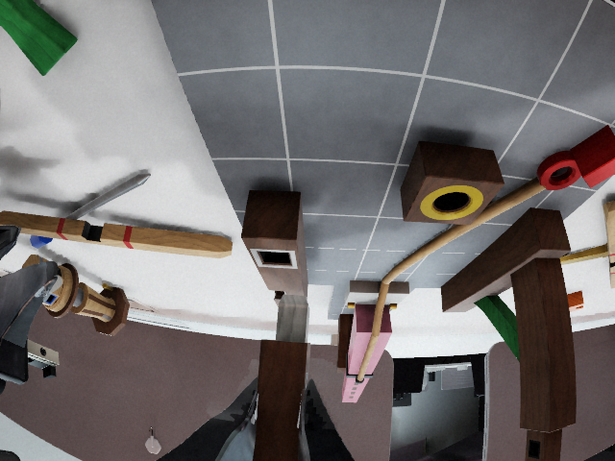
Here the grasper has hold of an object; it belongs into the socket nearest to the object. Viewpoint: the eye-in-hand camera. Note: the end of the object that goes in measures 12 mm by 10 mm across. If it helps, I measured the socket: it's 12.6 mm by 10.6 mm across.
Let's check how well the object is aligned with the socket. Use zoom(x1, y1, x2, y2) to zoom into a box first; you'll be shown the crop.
zoom(170, 160, 410, 400)
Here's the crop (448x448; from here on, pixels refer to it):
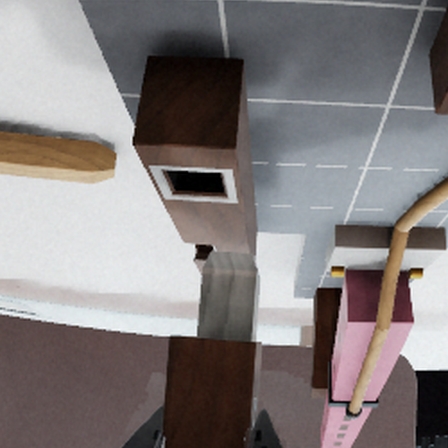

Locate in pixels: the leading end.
(234, 256)

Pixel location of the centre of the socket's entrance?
(195, 185)

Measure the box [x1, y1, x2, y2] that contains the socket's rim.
[161, 170, 226, 198]

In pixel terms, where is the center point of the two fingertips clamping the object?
(213, 427)

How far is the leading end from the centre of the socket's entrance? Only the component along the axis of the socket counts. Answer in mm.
13.1 mm

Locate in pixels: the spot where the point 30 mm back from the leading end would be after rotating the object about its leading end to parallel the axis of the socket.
(222, 414)

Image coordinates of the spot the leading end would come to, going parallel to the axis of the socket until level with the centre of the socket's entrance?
(239, 191)

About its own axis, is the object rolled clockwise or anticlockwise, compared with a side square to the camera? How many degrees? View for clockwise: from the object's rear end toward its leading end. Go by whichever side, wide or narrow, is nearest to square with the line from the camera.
Anticlockwise, 6 degrees

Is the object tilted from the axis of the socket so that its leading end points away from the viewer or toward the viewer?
Toward

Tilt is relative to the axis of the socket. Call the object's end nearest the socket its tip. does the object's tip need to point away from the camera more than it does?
yes

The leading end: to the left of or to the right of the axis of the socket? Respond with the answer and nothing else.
Right

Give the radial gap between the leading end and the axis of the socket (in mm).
8.8 mm
